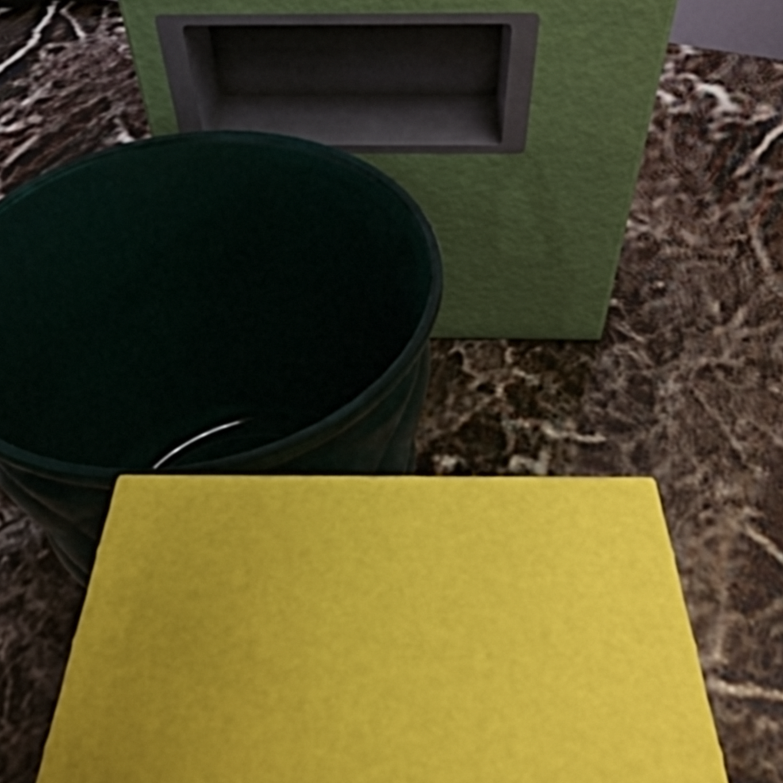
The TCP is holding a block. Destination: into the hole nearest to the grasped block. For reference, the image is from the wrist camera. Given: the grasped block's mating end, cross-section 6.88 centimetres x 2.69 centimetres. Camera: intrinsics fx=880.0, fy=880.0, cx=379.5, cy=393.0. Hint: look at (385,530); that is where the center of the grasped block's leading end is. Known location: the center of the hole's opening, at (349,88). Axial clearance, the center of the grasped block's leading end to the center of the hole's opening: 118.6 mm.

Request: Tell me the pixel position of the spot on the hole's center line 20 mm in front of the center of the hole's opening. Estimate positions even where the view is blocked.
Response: (342,136)
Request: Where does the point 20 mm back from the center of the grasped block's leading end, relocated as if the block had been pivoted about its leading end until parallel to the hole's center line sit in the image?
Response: (379,668)
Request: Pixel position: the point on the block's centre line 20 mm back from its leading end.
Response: (383,667)
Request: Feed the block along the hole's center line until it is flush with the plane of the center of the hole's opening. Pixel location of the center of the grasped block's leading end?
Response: (405,89)
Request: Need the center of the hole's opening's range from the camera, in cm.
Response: 21.3 cm
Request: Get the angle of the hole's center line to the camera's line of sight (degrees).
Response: 29
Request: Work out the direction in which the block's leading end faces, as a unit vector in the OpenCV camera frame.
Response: [0.01, -0.74, 0.67]
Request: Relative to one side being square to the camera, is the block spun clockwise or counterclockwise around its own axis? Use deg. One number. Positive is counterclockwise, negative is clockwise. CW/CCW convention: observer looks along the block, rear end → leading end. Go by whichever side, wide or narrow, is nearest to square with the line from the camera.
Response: 1
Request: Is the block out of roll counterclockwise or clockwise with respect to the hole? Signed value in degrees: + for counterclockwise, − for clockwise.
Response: -1
